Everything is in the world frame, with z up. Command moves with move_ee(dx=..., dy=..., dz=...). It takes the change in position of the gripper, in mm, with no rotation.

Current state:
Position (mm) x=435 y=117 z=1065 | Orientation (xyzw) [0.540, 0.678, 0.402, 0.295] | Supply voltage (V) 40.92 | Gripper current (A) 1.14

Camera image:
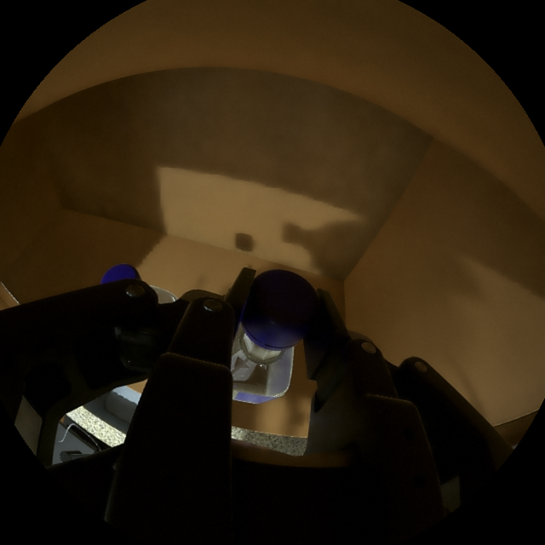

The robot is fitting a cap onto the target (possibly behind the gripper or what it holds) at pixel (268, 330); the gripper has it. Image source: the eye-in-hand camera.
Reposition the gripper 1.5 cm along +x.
move_ee(dx=15, dy=0, dz=0)

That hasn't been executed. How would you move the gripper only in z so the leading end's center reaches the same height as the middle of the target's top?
move_ee(dx=0, dy=0, dz=-25)
